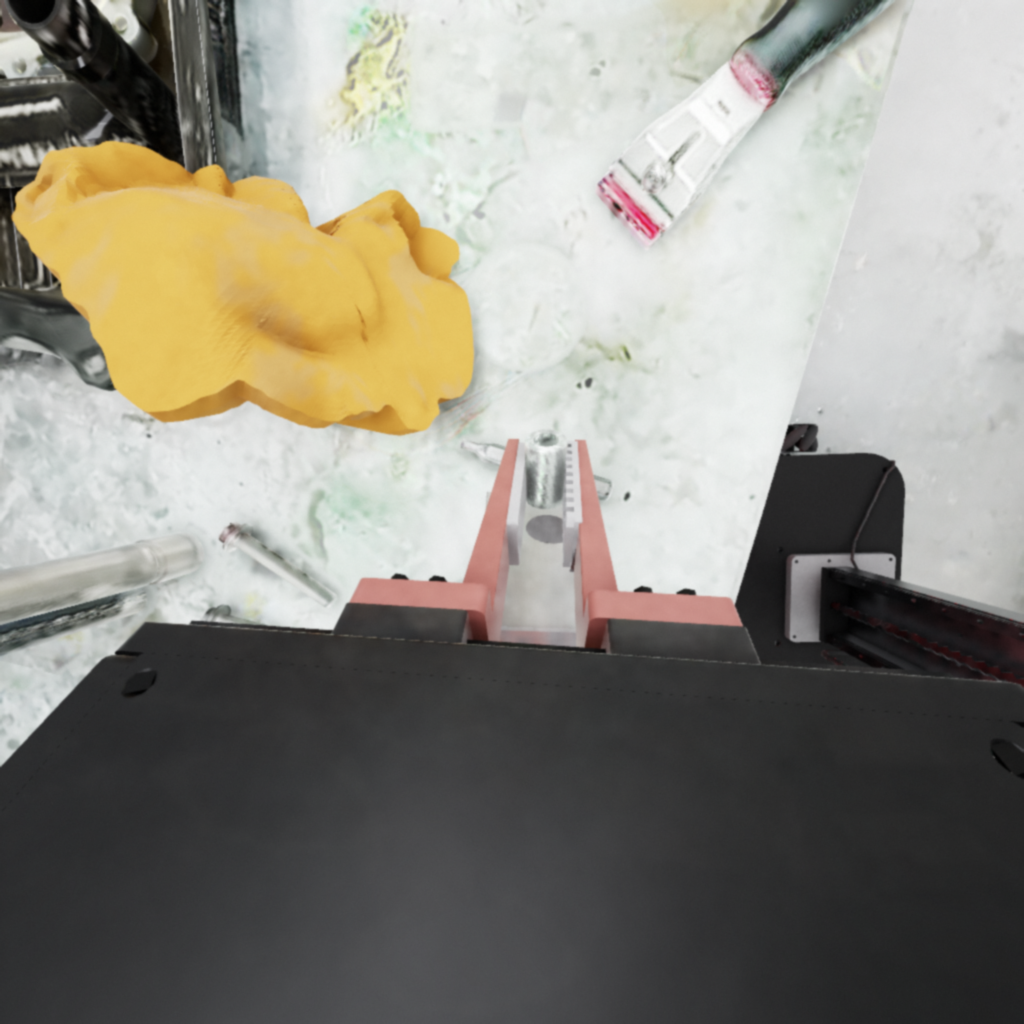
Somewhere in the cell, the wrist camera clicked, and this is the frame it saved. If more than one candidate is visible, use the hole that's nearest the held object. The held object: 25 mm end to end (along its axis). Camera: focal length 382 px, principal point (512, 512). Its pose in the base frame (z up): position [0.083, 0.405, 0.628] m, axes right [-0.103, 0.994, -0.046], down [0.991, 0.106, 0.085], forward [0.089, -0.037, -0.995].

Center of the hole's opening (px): (549, 529)
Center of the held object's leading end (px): (544, 498)
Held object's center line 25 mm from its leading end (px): (546, 440)
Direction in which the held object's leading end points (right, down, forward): [0.04, 0.71, 0.70]
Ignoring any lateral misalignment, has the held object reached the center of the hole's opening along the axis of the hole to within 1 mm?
No
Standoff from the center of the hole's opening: 16 mm
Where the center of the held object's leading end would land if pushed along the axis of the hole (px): (539, 532)
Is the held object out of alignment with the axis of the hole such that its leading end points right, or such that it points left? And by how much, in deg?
Right, 5 deg
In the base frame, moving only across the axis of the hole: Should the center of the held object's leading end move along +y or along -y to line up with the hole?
+y
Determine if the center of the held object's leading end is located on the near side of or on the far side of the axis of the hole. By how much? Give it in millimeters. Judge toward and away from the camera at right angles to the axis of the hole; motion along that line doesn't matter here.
Near side, 3 mm
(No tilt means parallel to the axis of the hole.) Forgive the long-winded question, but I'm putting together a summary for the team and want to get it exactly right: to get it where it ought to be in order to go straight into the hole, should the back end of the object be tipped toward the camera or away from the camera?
Away
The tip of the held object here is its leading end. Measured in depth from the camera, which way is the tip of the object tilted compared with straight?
Away from the camera
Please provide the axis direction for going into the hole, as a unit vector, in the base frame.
[0.84, 0.00, -0.54]
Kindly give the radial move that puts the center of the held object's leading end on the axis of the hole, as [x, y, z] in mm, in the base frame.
[-1.4, 3.6, -2.2]
